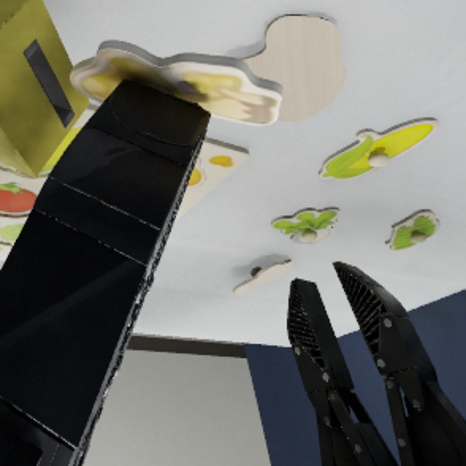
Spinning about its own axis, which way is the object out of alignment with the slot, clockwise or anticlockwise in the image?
It's out anticlockwise.

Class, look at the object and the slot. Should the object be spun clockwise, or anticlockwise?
clockwise

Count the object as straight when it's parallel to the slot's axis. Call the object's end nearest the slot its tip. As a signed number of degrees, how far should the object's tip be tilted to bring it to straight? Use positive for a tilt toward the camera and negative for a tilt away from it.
+11°

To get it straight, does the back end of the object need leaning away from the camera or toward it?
Away from the camera

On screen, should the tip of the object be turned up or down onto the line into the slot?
up

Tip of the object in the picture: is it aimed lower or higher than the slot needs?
lower

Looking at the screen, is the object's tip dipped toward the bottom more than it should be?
Yes

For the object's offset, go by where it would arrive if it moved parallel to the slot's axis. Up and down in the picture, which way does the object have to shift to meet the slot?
Down

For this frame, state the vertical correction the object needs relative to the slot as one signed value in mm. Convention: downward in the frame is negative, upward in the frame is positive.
-2 mm

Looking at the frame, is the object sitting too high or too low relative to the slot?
Too high
